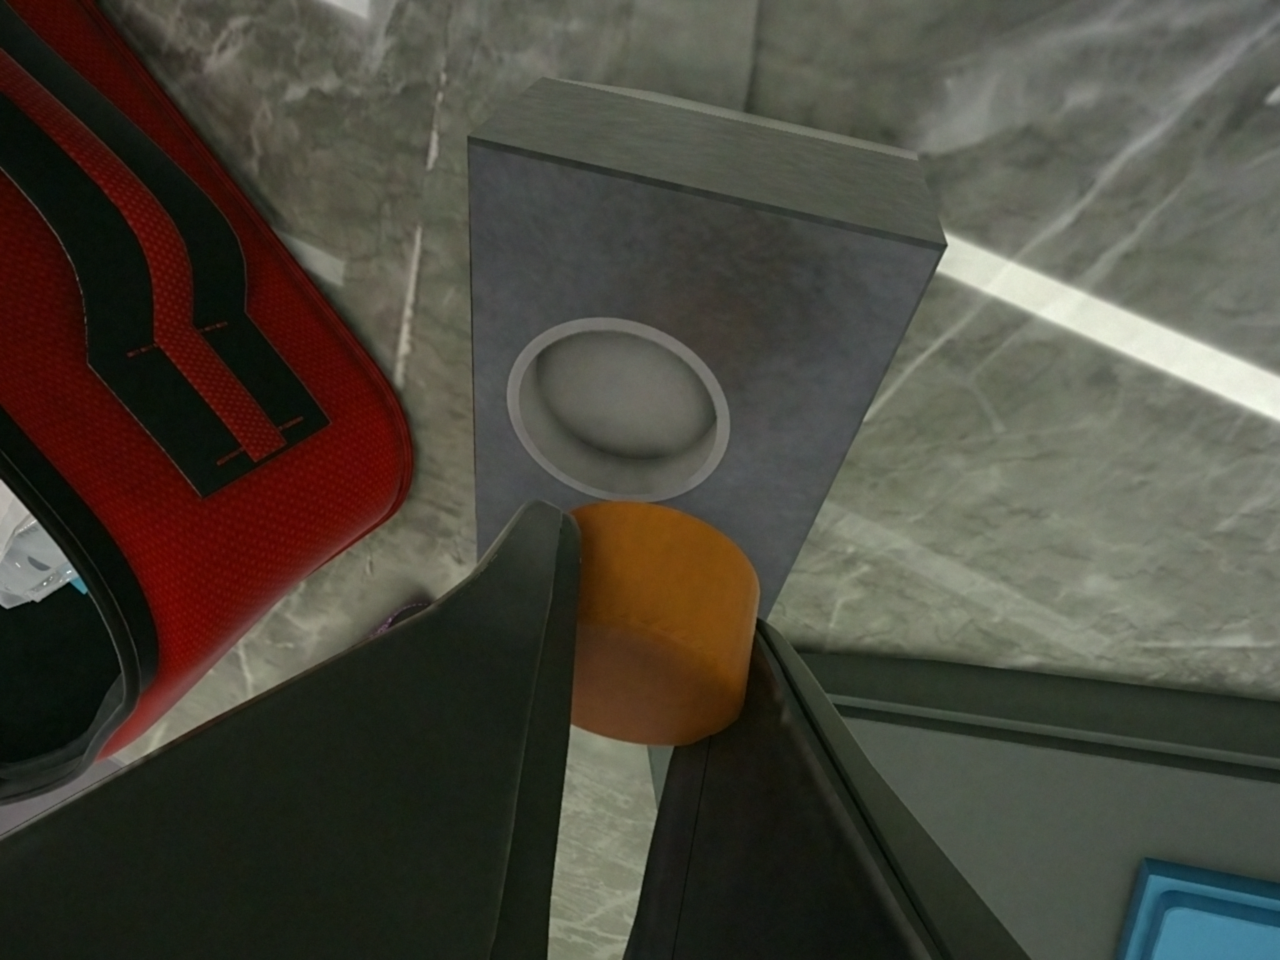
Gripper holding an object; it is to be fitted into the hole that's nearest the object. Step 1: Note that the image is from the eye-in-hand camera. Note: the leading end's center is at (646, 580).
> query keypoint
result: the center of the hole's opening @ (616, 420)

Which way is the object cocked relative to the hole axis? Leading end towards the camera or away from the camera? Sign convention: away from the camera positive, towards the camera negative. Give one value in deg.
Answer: -3
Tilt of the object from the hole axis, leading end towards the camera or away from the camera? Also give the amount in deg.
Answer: towards, 3°
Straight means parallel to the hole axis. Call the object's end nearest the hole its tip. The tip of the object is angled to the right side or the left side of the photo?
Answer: It is angled to the right side.
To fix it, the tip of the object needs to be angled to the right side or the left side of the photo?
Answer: It needs to be angled to the left side.
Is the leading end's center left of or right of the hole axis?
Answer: right
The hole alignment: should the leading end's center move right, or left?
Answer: left
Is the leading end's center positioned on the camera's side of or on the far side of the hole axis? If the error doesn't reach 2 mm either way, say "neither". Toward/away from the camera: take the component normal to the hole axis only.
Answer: neither
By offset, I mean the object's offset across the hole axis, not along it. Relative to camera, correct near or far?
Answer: Near
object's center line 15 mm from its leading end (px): (617, 686)
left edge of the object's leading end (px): (540, 546)
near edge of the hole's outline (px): (637, 334)
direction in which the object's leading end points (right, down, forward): [0.22, -0.68, 0.69]
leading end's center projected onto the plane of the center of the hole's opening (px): (677, 445)
